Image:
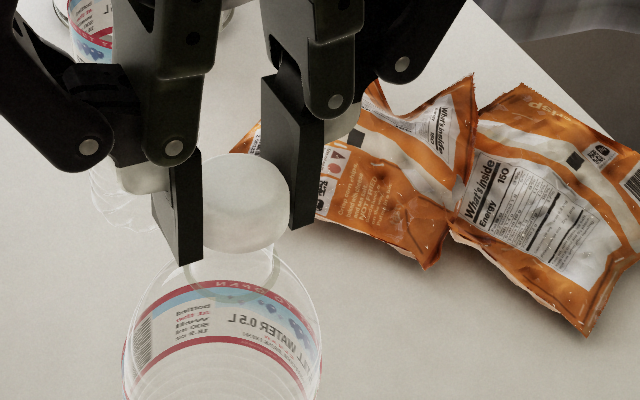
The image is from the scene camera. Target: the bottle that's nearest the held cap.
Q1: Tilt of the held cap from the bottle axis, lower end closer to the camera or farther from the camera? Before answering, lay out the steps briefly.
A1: Lower end at (236, 216)
10 mm back along its center line: (236, 189)
If it were straight, that would be at (238, 190)
The difference has a component of 0.7 px farther from the camera
At about 2.71 px/mm, that's 0.7 / 2.71 = 0.3 mm
Its top leans asin(0.3 / 10) = 2° that way, so its lower end points closer to the camera
=> Closer
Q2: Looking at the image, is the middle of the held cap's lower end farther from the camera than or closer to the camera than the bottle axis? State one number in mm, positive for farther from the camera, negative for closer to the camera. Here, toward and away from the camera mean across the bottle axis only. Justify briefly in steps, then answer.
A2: Lower end at (236, 216), bottle at (233, 239)
Gap along the axis ≈ 7.7 mm
Pushed straight on, it lands at (235, 235)
Its miss has a component of 4.3 px farther from the camera
Scale that way ≈ 2.71 px/mm
Offset = 4.3 / 2.71 = 1.6 mm
=> 1.6
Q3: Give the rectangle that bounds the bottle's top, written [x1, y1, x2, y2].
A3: [192, 209, 274, 271]
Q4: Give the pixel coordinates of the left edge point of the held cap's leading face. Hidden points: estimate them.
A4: (183, 214)
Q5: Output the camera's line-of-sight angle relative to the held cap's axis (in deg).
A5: 45°
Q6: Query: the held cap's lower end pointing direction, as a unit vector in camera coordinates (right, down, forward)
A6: [-0.06, 0.72, 0.70]
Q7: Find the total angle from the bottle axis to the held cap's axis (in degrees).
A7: 4°
